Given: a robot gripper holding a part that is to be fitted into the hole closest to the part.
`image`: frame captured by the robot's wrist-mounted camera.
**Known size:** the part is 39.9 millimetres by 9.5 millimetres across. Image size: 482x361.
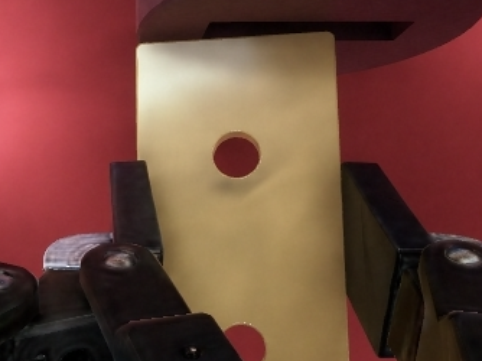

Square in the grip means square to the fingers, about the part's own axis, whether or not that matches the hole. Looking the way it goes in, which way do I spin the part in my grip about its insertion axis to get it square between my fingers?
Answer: Clockwise
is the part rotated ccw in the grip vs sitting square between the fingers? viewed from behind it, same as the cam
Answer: yes
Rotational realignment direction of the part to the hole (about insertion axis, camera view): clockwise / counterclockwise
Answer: clockwise
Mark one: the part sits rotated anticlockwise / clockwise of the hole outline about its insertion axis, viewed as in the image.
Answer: anticlockwise
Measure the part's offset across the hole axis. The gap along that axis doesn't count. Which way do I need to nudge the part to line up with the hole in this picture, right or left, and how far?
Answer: Right, 14.7 mm
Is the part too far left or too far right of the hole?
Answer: left
